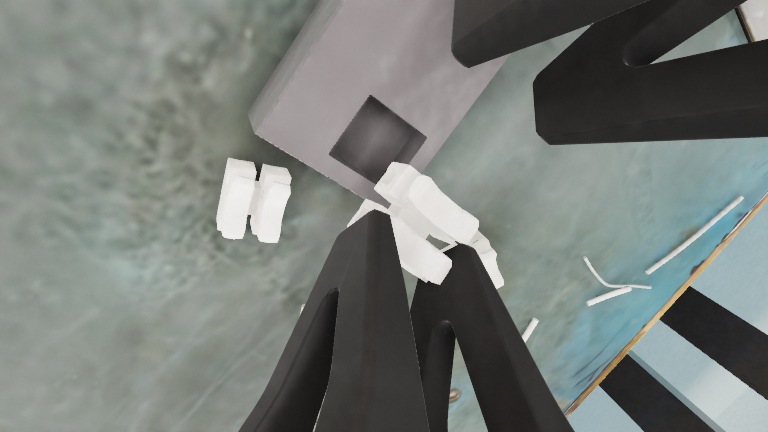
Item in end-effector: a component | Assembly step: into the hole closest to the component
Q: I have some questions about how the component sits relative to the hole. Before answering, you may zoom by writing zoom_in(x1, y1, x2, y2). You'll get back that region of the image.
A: zoom_in(250, 30, 500, 280)
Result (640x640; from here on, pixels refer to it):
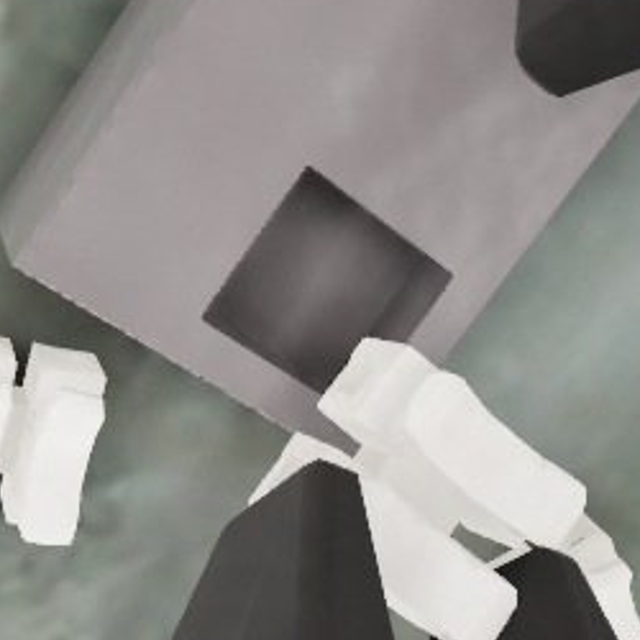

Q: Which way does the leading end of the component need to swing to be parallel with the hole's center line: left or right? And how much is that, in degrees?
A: Right, 5.1°

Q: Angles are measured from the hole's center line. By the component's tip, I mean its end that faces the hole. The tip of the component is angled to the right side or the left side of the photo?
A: It is angled to the left side.

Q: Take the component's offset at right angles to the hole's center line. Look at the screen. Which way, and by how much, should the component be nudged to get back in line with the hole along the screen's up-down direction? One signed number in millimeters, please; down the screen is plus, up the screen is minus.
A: -7 mm

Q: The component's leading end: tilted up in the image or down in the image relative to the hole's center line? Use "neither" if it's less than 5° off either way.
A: Down

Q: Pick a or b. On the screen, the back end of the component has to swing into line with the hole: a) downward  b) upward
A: a

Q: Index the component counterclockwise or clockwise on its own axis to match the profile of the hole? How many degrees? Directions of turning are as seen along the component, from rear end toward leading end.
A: Counterclockwise, 6.4°

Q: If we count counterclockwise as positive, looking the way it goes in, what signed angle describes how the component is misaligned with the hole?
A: -6.4°

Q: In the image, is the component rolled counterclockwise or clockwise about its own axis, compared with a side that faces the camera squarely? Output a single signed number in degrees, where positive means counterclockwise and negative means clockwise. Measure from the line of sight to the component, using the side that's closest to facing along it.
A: -13.6

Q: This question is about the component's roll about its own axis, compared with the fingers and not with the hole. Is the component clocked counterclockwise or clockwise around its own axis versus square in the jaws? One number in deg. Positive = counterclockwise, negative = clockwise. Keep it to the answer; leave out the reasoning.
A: -15.1
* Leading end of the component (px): [385, 482]
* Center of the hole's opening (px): [331, 296]
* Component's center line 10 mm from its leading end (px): [442, 506]
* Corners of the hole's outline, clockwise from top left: [307, 163], [455, 275], [352, 415], [199, 318]
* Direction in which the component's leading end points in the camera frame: [-0.41, -0.18, 0.89]
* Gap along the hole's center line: 27 mm
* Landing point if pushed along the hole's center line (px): [290, 368]
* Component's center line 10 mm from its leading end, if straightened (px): [432, 538]
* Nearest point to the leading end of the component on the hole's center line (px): [437, 396]
